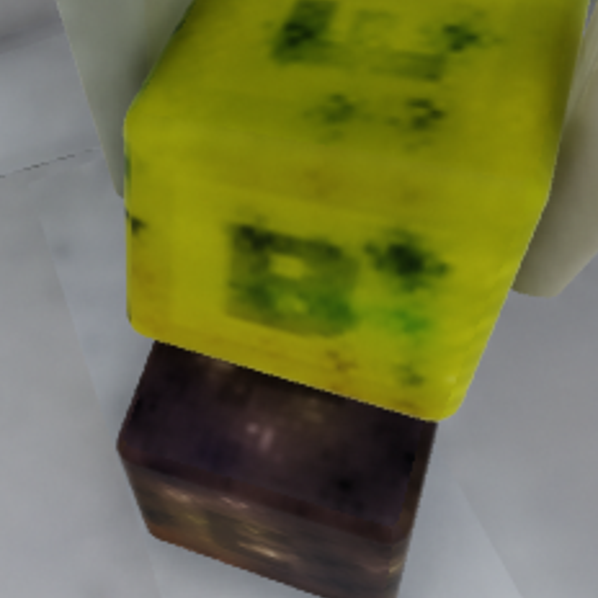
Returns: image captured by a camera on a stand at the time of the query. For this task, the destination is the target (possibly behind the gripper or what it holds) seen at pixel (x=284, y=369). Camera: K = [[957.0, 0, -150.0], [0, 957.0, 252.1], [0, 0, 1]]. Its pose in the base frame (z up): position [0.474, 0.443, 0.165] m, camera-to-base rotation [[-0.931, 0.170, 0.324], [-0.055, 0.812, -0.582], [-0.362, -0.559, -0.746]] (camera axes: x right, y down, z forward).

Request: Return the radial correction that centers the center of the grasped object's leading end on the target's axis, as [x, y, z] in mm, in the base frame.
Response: [4.9, 6.2, 0.0]

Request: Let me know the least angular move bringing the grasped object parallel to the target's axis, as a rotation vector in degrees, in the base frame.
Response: [-7, 8, 0]

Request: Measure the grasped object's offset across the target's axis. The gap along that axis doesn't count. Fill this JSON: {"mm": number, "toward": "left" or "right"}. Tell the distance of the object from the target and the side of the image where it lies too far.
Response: {"mm": 3.7, "toward": "right"}

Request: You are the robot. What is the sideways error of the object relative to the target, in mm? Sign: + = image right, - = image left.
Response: +3.7 mm

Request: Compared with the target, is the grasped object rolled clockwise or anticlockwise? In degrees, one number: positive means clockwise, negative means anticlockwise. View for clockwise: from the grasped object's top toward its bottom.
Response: 1

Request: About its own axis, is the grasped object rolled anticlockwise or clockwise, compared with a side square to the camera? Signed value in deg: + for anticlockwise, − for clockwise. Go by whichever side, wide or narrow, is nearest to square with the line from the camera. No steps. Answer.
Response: -7

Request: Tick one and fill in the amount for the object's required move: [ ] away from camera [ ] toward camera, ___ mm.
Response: Toward camera, 7.0 mm

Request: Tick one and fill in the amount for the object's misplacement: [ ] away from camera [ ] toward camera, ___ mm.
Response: Away from camera, 7.0 mm

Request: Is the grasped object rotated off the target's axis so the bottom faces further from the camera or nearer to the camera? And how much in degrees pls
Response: Nearer, 9°

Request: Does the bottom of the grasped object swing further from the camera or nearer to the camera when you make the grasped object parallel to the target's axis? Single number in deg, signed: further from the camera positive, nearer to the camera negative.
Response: 9

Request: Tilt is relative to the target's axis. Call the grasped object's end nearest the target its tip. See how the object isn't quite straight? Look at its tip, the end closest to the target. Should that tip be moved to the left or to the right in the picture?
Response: Right

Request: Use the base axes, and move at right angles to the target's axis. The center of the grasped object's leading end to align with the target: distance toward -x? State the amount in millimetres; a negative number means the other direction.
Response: -4.9

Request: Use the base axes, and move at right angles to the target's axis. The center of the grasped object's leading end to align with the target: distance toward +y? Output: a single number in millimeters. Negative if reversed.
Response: 6.2
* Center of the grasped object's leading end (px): [313, 274]
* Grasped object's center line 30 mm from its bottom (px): [349, 85]
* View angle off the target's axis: 28°
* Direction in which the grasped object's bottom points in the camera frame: [0.22, 0.67, 0.71]
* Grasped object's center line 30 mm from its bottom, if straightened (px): [312, 117]
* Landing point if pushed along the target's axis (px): [313, 324]
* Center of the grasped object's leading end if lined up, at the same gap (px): [281, 322]
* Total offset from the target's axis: 7.9 mm
